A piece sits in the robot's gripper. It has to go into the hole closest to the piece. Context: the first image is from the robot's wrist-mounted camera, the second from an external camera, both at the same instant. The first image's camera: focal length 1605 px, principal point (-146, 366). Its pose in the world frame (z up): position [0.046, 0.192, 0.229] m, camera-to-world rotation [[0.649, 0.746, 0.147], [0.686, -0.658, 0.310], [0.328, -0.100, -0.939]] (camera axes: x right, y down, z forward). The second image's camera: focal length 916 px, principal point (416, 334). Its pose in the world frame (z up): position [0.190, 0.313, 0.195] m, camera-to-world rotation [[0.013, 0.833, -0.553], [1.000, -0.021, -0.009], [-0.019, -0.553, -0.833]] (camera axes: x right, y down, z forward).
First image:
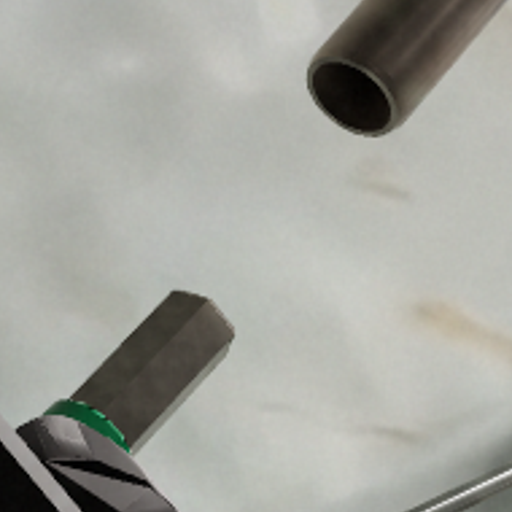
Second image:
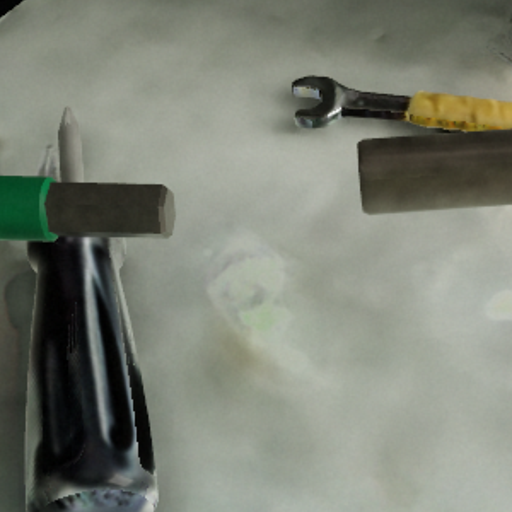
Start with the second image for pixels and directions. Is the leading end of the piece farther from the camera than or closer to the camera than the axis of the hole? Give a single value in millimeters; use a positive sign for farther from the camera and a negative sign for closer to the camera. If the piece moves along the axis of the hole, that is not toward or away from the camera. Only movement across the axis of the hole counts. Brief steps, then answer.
The second image: leading end at (170, 211), hole at (360, 178)
The first image: leading end at (203, 318), hole at (351, 97)
Let g be the gap along the axis, d the offset away from the second image's camera, and s the offset downward in the second image
s ≈ 3.1 mm
In the second image it looks 31.2 mm out along the axis: 1.0 g - 0.04 d = 31.2
In the first image it looks 3.6 mm across the axis (right is positive): -0.87 d + 0.5 s = 3.6
Solving: g = 31.1 mm, d = -2.4 mm
Answer: -2.4

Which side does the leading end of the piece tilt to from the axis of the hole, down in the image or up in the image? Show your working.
Leading end at (170, 211)
20 mm back along its center line: (45, 209)
If it were straight, that would be at (46, 220)
The difference has a component of 11.9 px up in the image
At about 6.28 px/mm, that's 11.9 / 6.28 = 1.9 mm
Its back end leans asin(1.9 / 20) = 5° that way, so its leading end points down in the image
Answer: Down
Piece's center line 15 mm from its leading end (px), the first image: (115, 412)
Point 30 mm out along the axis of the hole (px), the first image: (188, 284)
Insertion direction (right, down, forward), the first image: [0.65, -0.70, 0.29]
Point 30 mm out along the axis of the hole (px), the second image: (177, 191)
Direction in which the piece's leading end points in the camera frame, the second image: [1.00, 0.02, 0.03]
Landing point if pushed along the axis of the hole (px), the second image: (361, 197)
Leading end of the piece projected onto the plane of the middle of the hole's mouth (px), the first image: (370, 124)

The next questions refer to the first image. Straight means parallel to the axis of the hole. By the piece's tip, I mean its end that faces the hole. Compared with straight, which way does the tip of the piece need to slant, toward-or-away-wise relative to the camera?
Toward the camera
